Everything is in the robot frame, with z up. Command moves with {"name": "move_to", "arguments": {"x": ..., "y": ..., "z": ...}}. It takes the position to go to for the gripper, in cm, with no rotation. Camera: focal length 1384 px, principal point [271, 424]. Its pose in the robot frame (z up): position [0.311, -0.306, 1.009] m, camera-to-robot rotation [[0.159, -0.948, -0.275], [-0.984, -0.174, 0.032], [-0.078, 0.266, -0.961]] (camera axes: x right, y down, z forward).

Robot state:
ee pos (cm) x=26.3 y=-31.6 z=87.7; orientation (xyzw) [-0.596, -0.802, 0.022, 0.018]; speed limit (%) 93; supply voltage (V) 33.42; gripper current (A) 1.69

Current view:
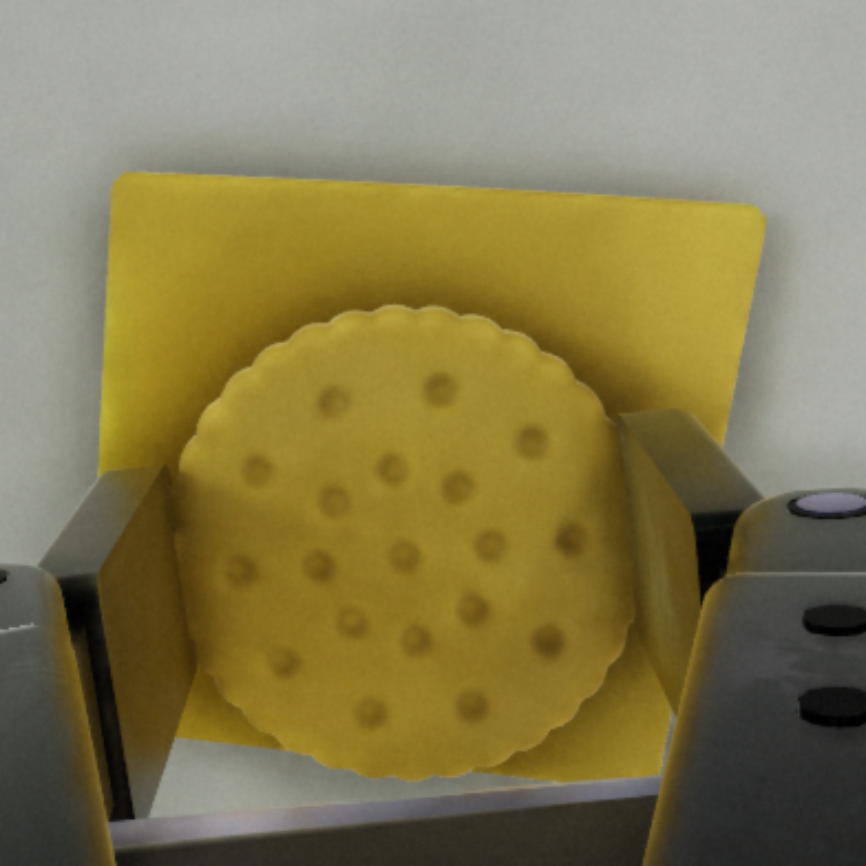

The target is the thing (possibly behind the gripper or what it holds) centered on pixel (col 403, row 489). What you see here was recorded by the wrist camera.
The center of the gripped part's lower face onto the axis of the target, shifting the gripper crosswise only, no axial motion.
{"name": "move_to", "arguments": {"x": 26.6, "y": -31.5, "z": 87.7}}
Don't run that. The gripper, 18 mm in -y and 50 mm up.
{"name": "move_to", "arguments": {"x": 26.3, "y": -33.4, "z": 92.7}}
